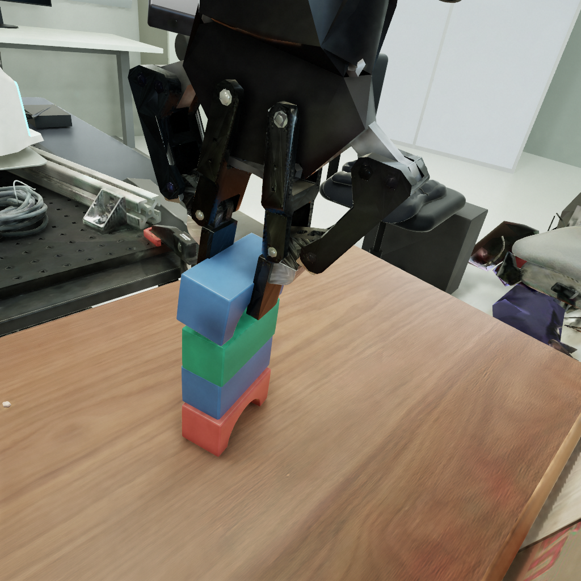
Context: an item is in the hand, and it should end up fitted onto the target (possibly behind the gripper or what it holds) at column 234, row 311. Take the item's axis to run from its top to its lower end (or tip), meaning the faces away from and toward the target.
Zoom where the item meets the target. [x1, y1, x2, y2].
[110, 200, 320, 410]
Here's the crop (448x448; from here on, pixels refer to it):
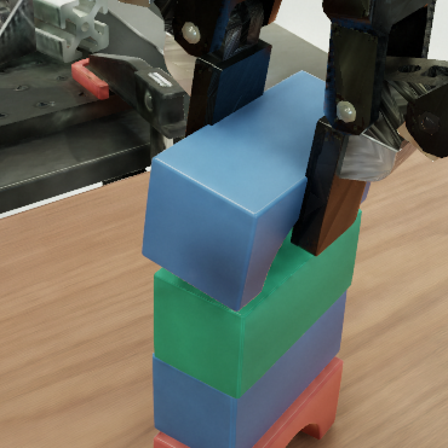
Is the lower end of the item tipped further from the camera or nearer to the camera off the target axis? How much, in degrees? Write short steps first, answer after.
If it were straight, the item would be seen about 55° from end-on
It's seen about 51° from end-on
Its top leans 55 - 51 = 4° nearer to the camera, so its lower end points further from the camera
Final answer: Further, 4°
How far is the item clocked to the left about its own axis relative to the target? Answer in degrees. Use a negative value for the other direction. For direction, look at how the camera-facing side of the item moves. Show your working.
Across its lower end, its midline runs from (218, 200) to (308, 252)
Matched to the target, that would run from (217, 200) to (308, 251)
So it's rolled about 1° to the left
Final answer: +1
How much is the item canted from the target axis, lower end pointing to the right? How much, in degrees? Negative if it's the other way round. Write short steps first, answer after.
Lower end at (262, 225)
20 mm back along its center line: (274, 164)
If it were straight, that would be at (266, 160)
The difference has a component of 8.0 px to the right
At about 4.08 px/mm, that's 8.0 / 4.08 = 2.0 mm
Its top leans asin(2.0 / 20) = 6° that way, so its lower end points to the left
Final answer: -6
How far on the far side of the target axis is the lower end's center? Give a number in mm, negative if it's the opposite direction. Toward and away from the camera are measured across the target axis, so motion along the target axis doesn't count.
-6.7
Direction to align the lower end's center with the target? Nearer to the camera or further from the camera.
Further
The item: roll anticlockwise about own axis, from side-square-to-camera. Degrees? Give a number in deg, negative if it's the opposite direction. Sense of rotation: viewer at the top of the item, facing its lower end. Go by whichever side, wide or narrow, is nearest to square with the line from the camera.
-29
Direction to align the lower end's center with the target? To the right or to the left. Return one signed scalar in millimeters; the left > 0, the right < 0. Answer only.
-1.1
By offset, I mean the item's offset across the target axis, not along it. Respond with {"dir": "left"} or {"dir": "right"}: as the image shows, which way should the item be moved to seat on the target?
{"dir": "right"}
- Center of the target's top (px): (265, 238)
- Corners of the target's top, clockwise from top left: (149, 273), (282, 175), (365, 209), (244, 318)
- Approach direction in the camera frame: [-0.13, 0.84, 0.53]
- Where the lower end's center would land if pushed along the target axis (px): (260, 253)
